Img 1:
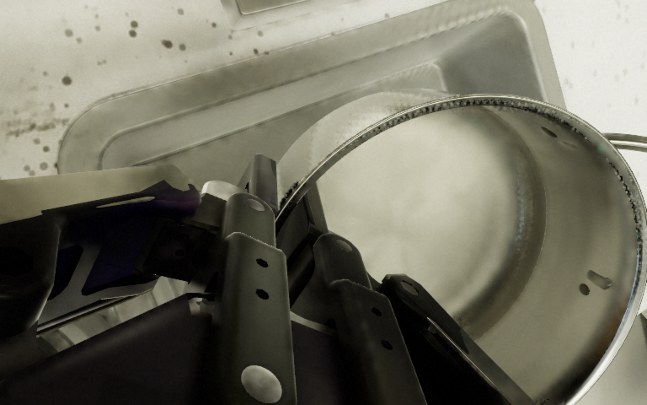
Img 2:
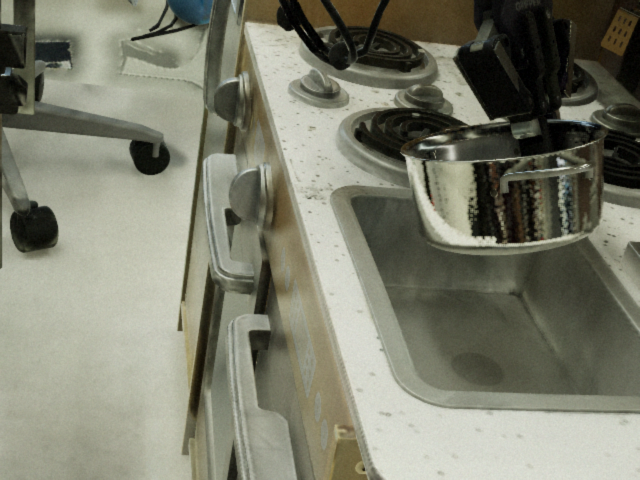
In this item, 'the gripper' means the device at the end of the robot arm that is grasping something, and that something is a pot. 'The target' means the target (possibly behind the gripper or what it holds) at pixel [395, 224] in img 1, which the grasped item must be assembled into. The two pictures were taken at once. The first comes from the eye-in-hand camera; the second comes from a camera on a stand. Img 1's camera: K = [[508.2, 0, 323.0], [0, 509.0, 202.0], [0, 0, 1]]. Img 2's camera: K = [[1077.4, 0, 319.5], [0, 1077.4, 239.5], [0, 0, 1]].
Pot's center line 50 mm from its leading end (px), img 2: [503, 158]
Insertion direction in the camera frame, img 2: [-0.16, 0.86, 0.48]
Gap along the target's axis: 29 mm
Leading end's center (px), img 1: [394, 229]
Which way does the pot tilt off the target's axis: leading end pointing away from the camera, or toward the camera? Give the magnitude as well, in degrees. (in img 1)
Away, 9°
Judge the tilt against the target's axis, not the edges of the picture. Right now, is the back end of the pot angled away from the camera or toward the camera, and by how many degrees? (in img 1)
Toward the camera, 9 degrees
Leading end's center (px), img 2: [509, 233]
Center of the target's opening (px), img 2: [498, 284]
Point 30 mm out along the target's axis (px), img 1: [431, 228]
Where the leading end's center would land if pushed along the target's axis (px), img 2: [499, 271]
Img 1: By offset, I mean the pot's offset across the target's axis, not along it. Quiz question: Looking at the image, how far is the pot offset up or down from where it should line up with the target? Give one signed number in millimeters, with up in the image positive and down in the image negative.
-3 mm
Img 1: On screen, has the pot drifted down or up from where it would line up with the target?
Down
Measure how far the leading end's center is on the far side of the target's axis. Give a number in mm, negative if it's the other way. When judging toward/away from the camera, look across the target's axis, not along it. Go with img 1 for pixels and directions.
-17
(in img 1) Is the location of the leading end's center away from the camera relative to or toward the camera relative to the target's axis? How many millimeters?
Toward, 17 mm
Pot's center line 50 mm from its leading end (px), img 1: [442, 290]
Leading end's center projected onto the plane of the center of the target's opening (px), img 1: [362, 225]
